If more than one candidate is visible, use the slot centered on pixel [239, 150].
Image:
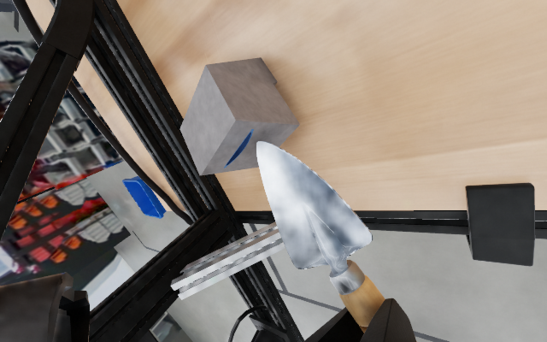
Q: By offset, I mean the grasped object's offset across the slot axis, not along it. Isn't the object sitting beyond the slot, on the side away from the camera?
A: No
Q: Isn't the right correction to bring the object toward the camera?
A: No
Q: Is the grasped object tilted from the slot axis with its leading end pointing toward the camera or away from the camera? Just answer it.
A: toward
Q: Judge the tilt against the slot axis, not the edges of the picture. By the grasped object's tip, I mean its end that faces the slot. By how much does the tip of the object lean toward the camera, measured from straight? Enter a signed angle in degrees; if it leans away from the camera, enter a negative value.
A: 4°
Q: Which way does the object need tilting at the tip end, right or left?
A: Right
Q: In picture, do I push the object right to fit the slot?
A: No
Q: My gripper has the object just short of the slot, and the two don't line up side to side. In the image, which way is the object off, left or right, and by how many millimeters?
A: Right, 11.4 mm
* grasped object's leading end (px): [257, 142]
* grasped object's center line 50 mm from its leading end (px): [309, 215]
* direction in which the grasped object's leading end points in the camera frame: [-0.56, -0.80, 0.23]
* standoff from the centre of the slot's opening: 2.8 mm
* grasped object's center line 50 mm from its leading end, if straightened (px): [301, 220]
